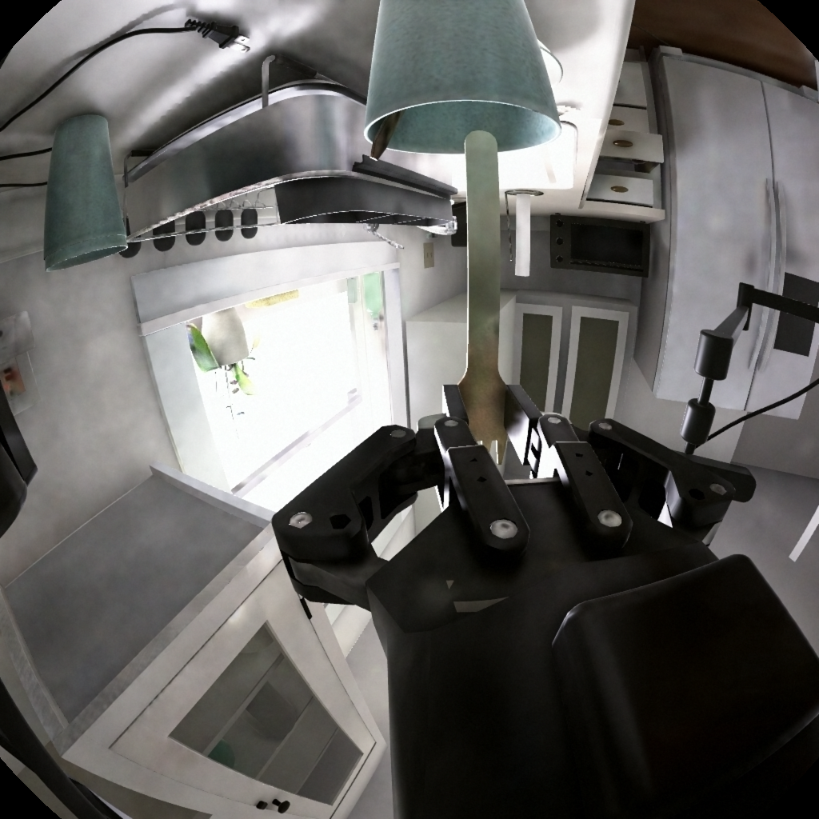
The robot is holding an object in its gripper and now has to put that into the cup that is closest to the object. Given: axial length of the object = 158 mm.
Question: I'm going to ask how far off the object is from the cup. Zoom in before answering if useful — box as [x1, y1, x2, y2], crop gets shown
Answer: [260, 0, 650, 390]
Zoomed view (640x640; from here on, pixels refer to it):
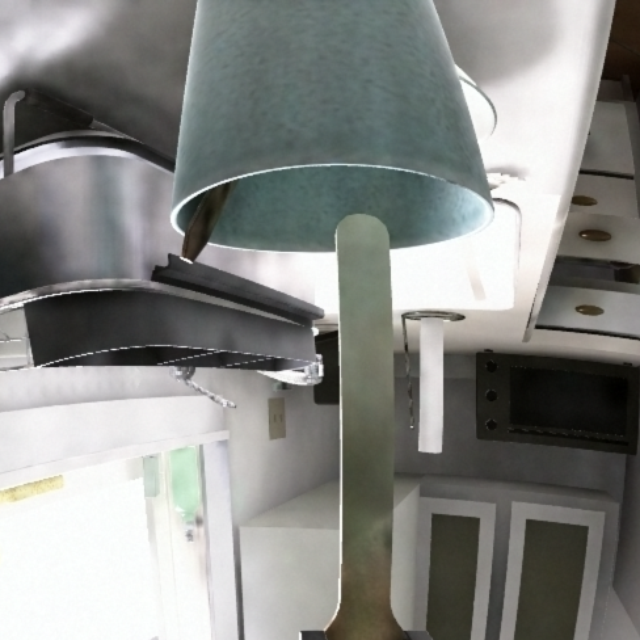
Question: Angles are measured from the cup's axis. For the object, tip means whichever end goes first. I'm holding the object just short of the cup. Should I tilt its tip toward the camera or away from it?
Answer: Toward the camera.
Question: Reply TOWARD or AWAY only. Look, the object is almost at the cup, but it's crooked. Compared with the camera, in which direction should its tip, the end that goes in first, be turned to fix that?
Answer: TOWARD
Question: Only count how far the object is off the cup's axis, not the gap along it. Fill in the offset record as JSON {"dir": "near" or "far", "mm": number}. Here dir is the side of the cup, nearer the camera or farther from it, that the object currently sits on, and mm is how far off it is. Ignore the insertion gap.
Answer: {"dir": "near", "mm": 9.0}
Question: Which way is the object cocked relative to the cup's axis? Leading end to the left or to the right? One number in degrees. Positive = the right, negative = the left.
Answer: 1
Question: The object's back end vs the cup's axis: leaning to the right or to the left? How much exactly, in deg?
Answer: 1 degree left
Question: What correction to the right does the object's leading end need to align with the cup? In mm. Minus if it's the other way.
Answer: -7.7
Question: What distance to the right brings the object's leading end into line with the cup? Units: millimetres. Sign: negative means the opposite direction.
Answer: -7.7
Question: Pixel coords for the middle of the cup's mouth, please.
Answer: (332, 218)
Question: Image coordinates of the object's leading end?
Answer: (361, 215)
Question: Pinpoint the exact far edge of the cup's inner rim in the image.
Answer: (337, 252)
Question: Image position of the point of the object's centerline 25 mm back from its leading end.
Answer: (365, 300)
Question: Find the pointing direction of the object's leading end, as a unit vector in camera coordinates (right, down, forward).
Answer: [-0.03, -0.93, -0.37]
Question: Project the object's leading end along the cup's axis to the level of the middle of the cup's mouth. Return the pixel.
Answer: (360, 208)
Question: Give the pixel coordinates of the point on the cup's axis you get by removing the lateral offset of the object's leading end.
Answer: (333, 224)
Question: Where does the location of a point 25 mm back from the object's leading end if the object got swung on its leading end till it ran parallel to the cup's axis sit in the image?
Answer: (365, 301)
